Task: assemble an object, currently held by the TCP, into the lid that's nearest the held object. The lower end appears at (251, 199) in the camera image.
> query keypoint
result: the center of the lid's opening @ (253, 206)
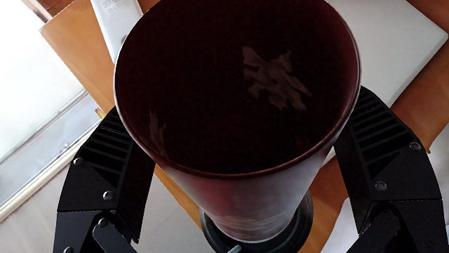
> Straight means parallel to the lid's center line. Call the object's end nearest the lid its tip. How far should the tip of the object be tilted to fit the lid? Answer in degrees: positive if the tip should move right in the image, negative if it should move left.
+4°
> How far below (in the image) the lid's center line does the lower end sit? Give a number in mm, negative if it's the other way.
-4.1
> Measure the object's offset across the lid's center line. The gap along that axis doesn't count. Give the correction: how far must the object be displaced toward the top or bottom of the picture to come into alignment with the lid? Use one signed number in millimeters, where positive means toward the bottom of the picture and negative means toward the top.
+4.1 mm
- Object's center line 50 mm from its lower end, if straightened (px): (243, 186)
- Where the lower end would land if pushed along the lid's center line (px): (253, 201)
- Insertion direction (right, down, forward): [0.16, 0.34, 0.93]
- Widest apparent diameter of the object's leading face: 86 px
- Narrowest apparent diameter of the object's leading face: 84 px
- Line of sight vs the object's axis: 16°
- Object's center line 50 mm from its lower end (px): (248, 177)
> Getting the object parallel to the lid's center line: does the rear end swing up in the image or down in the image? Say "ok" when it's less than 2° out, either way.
Down
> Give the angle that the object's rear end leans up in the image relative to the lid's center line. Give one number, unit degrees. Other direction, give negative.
7
